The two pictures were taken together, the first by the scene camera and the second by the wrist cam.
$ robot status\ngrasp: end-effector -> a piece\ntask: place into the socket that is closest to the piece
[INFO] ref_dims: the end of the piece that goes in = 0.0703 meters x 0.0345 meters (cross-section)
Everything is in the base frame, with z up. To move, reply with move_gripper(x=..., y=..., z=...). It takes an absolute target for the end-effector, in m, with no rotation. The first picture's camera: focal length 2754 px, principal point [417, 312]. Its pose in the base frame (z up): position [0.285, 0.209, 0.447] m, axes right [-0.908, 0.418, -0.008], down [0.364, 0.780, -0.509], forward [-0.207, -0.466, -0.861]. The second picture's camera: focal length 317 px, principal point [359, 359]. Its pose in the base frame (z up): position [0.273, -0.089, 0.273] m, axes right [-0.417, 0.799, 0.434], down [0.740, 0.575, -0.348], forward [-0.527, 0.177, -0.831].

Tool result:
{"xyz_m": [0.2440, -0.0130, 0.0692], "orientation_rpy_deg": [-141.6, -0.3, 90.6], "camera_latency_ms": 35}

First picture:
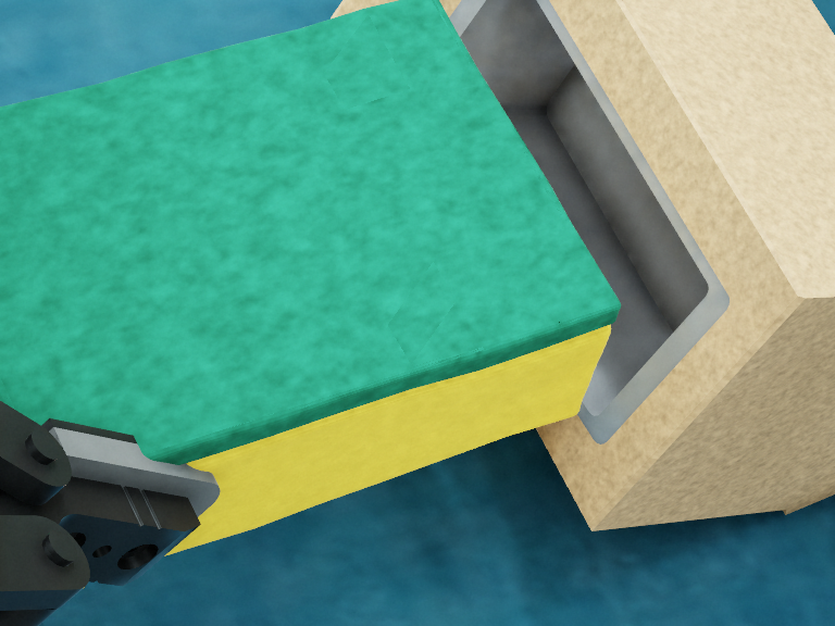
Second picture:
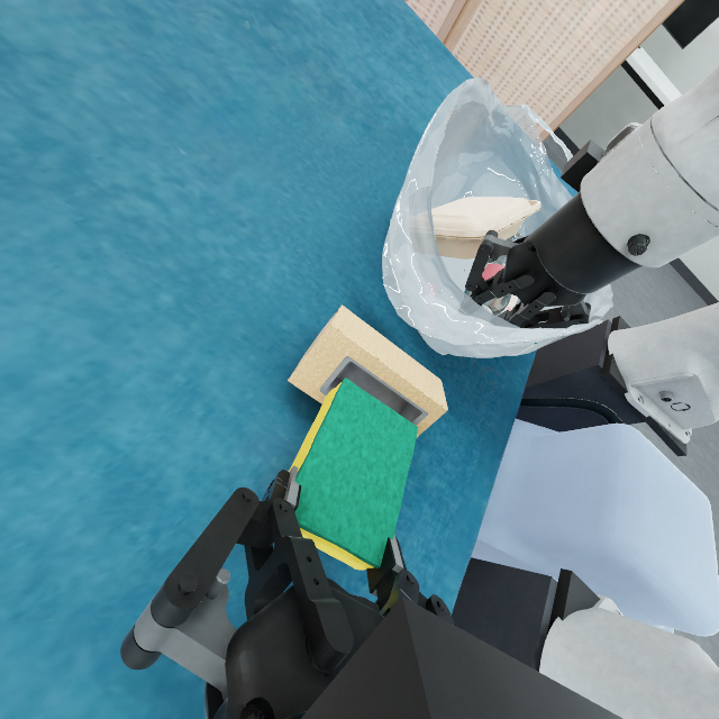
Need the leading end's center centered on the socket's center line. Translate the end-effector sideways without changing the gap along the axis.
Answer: move_gripper(x=0.2432, y=-0.0135, z=0.0705)
